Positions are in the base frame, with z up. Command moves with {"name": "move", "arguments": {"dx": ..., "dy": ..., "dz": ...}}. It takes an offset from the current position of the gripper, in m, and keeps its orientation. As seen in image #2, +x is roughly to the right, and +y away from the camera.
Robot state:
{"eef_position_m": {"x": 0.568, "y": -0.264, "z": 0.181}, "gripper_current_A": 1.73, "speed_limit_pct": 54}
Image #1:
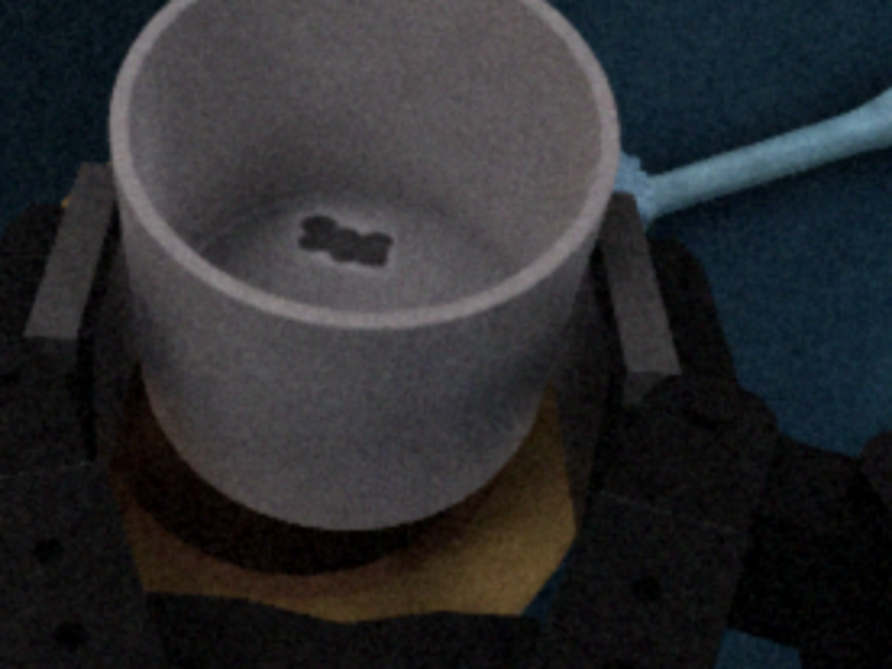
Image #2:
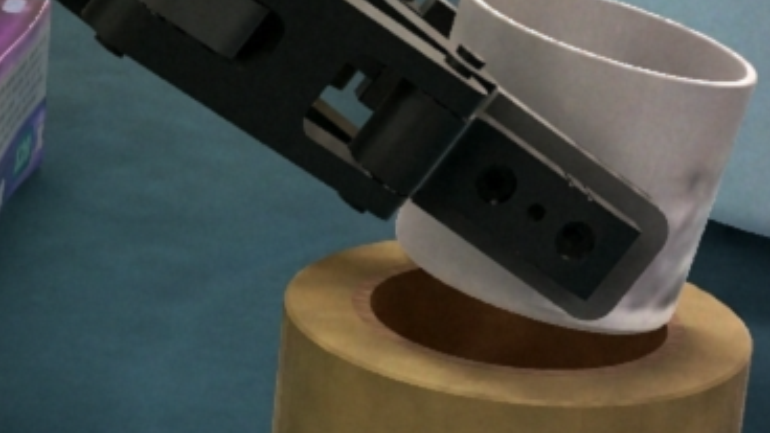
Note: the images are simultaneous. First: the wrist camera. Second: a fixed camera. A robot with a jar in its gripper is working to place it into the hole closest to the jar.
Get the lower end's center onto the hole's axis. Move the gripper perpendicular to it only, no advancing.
{"name": "move", "arguments": {"dx": -0.001, "dy": 0.005, "dz": 0.000}}
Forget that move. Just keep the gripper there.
{"name": "move", "arguments": {"dx": 0.000, "dy": 0.000, "dz": 0.000}}
